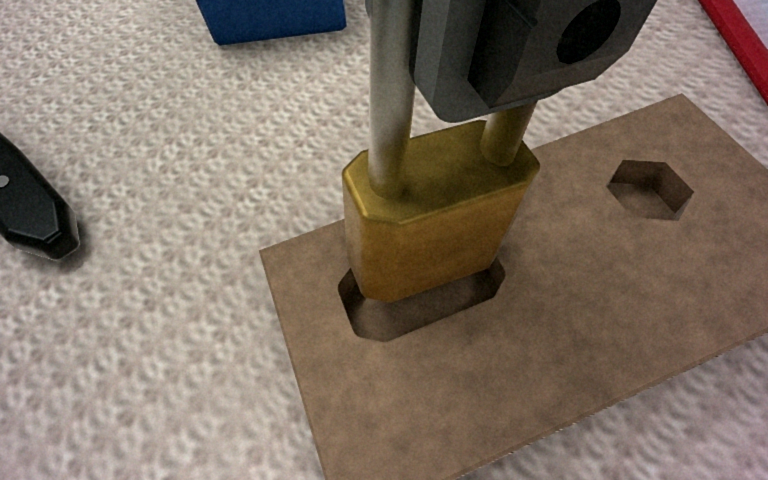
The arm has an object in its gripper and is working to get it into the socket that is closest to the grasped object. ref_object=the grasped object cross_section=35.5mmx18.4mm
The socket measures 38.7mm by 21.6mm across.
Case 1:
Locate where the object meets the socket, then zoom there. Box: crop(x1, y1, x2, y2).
crop(230, 0, 640, 410)
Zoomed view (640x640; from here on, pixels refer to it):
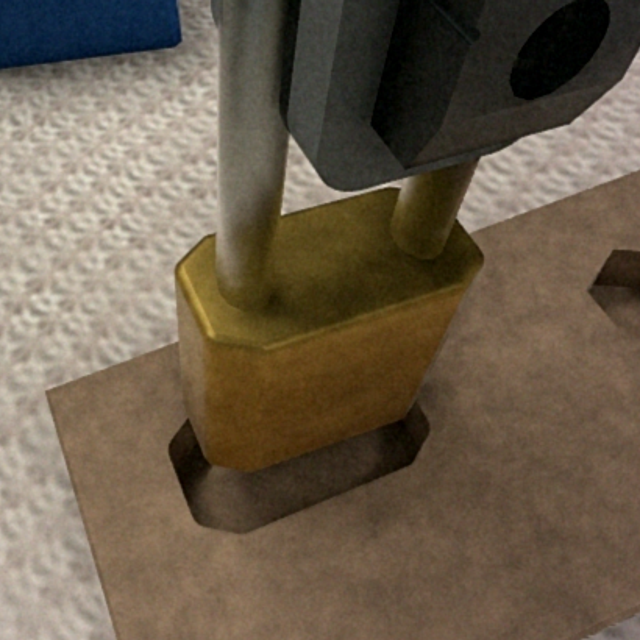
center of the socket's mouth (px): (298, 437)
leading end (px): (302, 397)
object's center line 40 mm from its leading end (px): (344, 205)
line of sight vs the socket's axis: 25 degrees
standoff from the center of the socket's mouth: 2.6 mm

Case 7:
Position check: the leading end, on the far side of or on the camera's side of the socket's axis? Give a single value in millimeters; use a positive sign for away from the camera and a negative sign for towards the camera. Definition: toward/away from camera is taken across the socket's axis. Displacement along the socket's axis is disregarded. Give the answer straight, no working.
5.6

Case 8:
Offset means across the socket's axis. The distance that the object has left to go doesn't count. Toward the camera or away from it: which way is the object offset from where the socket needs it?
Away

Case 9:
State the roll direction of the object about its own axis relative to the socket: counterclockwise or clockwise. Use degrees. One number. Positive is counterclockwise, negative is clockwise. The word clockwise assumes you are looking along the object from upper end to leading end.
0

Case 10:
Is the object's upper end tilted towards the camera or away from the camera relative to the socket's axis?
away

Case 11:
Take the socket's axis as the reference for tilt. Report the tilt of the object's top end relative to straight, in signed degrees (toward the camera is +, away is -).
-2°

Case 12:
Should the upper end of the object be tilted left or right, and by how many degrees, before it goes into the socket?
Left, 6 degrees

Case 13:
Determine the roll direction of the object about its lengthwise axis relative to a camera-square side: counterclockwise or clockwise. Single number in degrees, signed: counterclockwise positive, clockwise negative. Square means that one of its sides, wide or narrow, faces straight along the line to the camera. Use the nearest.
35
